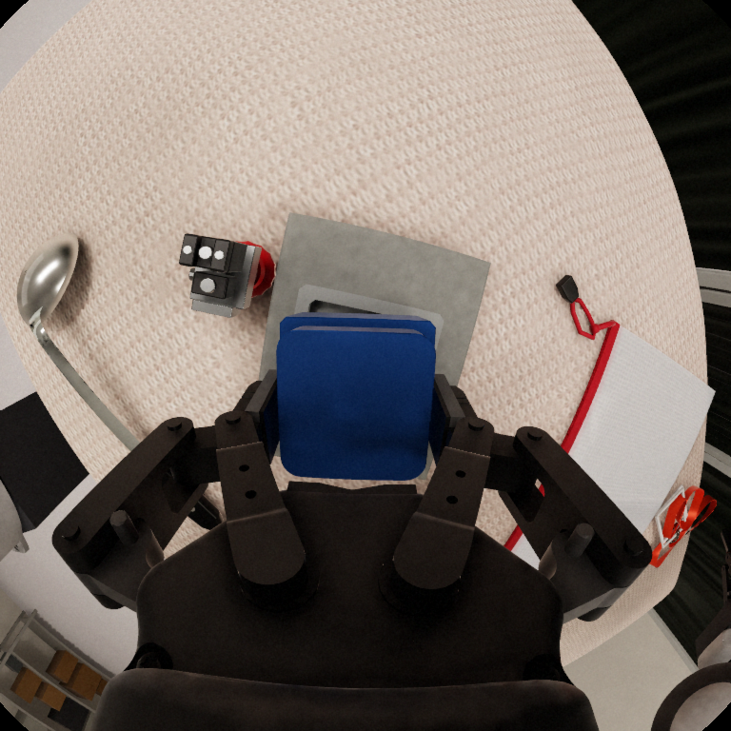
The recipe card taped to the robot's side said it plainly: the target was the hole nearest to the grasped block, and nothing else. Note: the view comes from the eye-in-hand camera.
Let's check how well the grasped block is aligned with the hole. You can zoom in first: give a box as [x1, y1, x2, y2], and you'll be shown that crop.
[250, 250, 520, 520]
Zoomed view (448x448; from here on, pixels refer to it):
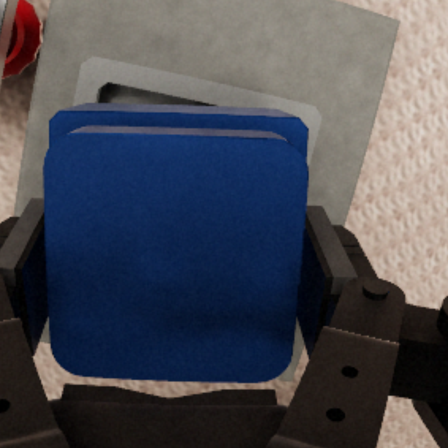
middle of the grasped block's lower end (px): [178, 209]
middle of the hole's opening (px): [178, 202]
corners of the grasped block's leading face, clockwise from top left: [79, 102], [283, 108], [270, 307], [81, 300]
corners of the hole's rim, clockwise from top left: [99, 80], [299, 124], [248, 309], [64, 276]
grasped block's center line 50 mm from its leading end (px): [173, 263]
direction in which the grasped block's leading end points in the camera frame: [0.00, -0.20, 0.98]
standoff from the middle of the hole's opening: 7 mm
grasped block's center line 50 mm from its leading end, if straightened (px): [189, 280]
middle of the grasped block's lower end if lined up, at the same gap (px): [179, 210]
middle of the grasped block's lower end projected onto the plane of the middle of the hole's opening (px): [177, 201]
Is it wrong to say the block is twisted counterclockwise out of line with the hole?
No
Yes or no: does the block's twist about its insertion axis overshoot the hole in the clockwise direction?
No
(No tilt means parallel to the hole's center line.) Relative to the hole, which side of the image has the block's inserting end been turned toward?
Right
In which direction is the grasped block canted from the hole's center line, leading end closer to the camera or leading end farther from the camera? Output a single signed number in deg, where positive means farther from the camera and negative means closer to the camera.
4.8
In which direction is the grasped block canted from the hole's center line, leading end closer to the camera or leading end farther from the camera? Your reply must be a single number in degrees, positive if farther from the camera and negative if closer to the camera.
4.8
